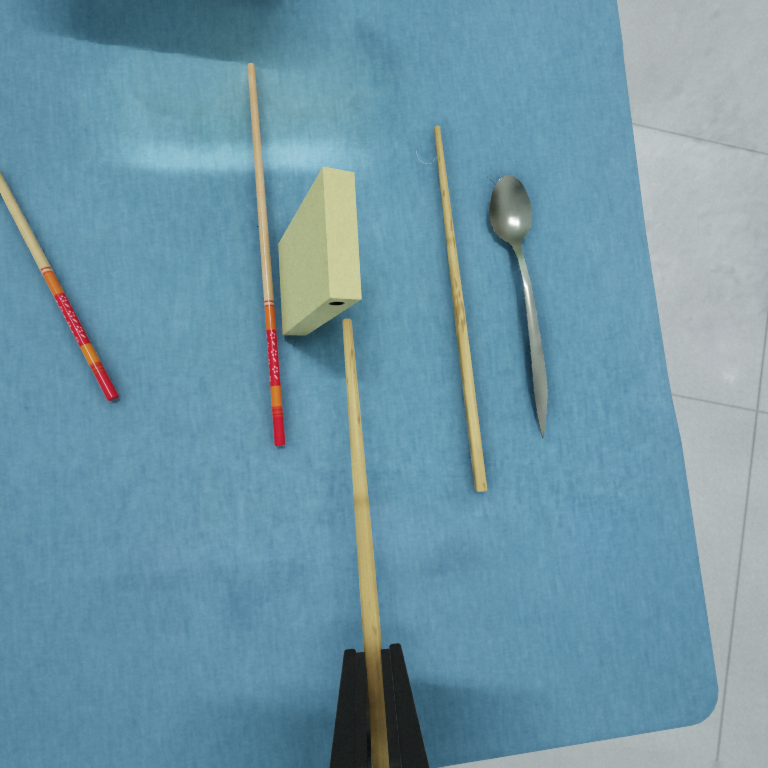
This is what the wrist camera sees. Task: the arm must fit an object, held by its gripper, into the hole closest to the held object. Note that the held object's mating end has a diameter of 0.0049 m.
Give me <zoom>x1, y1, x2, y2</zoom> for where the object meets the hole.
<zoom>290, 280, 390, 380</zoom>
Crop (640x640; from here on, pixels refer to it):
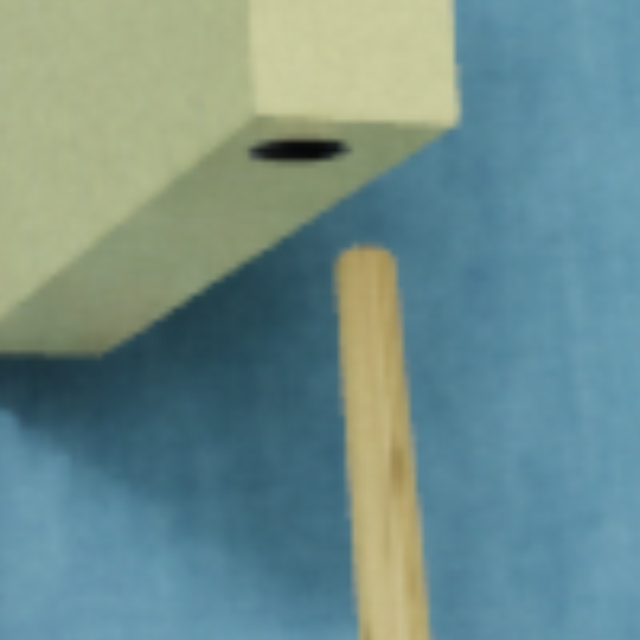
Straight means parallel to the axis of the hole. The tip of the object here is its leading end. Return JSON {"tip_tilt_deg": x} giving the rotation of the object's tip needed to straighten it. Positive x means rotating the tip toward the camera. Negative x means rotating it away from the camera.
{"tip_tilt_deg": 10}
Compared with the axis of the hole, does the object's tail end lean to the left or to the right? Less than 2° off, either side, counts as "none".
none
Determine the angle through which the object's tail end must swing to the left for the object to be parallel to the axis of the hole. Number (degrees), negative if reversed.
1
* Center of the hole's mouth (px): (299, 150)
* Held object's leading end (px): (364, 253)
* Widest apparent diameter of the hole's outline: 88 px
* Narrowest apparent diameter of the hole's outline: 21 px
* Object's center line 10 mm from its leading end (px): (375, 395)
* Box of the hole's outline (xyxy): [255, 140, 343, 161]
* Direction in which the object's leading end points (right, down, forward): [-0.09, -0.97, 0.23]
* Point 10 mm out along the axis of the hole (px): (307, 298)
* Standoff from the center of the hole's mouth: 7 mm
